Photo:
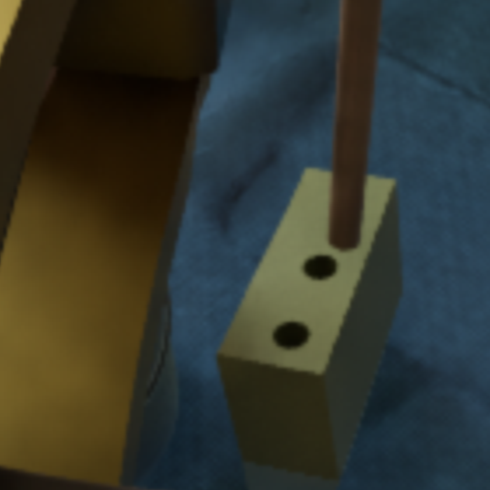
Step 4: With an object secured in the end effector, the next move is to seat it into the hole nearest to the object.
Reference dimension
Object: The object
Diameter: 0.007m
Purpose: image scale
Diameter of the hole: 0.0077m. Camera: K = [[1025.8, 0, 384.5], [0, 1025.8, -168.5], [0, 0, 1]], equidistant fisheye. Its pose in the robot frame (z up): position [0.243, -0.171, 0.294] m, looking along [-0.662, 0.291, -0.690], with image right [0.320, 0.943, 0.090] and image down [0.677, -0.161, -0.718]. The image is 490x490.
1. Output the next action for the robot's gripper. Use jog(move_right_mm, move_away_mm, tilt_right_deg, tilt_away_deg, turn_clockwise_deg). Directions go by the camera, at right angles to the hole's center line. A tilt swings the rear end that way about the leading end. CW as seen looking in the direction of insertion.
jog(-5.6, 1.2, -5, 12, 0)
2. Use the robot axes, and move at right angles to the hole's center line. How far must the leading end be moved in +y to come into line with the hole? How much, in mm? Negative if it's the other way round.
-5
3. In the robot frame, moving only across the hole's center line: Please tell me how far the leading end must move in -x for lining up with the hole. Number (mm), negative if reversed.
2
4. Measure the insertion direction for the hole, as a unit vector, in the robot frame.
[0.41, 0.00, -0.91]
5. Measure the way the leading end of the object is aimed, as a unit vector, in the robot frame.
[0.20, -0.05, -0.98]
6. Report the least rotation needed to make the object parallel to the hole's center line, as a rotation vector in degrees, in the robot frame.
[2, -13, 1]
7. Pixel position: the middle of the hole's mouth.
(320, 267)
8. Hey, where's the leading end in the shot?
(344, 239)
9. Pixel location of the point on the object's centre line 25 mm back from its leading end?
(349, 164)
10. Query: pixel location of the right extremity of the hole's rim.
(338, 265)
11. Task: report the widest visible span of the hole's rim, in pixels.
35 px
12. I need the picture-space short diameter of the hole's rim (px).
24 px
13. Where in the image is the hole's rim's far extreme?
(319, 254)
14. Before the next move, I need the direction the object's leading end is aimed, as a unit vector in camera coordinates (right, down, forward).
[-0.07, 0.84, 0.53]
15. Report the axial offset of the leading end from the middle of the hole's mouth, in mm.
9 mm
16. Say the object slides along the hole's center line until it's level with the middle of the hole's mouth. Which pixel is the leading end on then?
(347, 268)
